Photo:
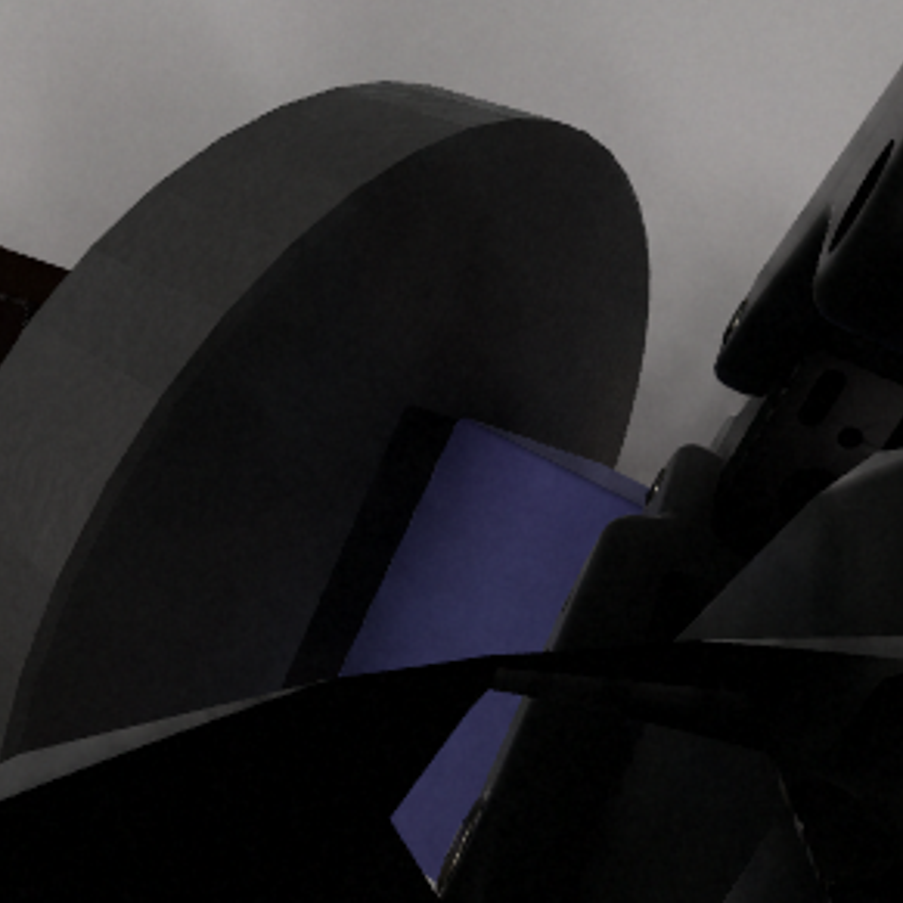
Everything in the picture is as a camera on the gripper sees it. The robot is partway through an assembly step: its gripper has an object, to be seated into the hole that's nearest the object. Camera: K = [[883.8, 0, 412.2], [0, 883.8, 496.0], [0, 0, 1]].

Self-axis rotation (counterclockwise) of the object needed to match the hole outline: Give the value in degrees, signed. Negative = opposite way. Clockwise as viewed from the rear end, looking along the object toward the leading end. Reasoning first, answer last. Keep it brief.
Across its leading end, its midline runs from [394, 735] to [537, 440]
Matched to the hole, that would run from [394, 735] to [536, 440]
So it's rolled about 0°
Final answer: 0

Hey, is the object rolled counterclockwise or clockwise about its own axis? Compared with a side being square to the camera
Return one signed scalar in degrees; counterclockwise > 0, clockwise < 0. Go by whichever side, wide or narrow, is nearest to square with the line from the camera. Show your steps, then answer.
Across its leading end, its midline runs from [394, 735] to [537, 440]
Square to the camera, that would run from [374, 737] to [550, 451]
So it's rolled about 15° counterclockwise
Final answer: +15

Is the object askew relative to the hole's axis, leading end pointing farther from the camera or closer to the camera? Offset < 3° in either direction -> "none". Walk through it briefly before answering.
If it were straight, the object would be seen about 69° from end-on
It's seen about 68° from end-on
Its rear end leans 69 - 68 = 1° closer to the camera, so its leading end points farther from the camera
Final answer: none

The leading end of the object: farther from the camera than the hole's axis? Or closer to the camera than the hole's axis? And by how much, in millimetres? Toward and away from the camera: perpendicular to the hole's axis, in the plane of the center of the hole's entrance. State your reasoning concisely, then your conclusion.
Leading end at [463, 592], hole at [423, 596]
Gap along the axis ≈ 2.2 mm
Pushed straight in, it lands at [453, 586]
Its miss has a component of 21.1 px farther from the camera
Scale that way ≈ 2.24 px/mm
Offset = 21.1 / 2.24 = 9.4 mm
Final answer: 9.4 mm farther

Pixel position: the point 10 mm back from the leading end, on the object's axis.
[509, 621]

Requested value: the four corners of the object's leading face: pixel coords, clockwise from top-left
[457, 413], [593, 460], [467, 712], [292, 766]

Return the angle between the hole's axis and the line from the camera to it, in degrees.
67
